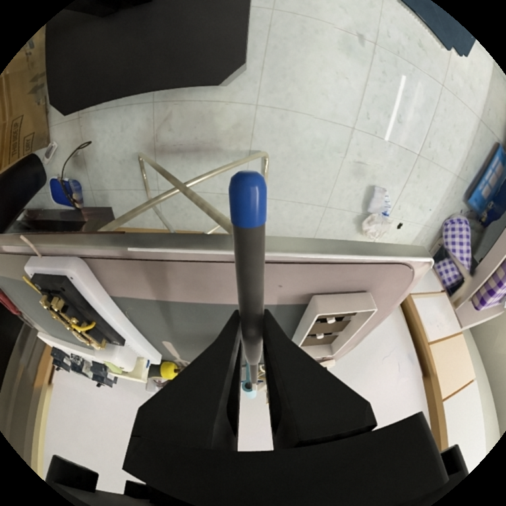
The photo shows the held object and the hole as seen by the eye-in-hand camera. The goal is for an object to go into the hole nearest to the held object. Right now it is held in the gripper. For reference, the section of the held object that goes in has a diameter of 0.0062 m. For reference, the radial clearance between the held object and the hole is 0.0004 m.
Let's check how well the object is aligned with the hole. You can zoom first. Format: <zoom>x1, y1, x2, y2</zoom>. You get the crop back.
<zoom>200, 320, 300, 420</zoom>
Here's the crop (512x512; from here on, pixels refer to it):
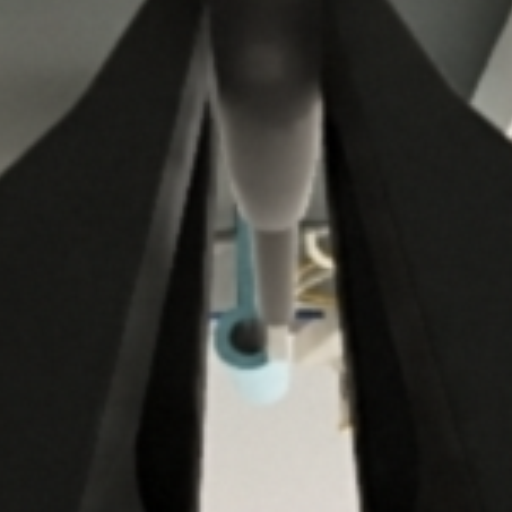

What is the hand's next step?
Swing the object's rear end 8° toward the bottom of the picture, pivoting on its leading end. Shift the object 6 mm to the left and 5 mm toward the top of the picture. Then push it straight in.

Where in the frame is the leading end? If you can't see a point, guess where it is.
(278, 360)

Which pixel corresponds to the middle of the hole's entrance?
(248, 337)

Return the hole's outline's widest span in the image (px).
37

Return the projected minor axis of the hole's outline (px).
34

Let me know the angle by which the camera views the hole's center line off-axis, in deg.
11

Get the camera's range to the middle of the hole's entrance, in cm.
22.0 cm

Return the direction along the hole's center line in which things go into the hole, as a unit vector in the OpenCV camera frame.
[0.03, 0.72, 0.70]

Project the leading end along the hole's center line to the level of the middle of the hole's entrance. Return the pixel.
(278, 362)

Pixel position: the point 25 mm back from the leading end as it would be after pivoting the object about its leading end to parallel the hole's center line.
(274, 337)

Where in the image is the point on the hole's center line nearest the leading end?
(247, 334)

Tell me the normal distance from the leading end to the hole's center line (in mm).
8
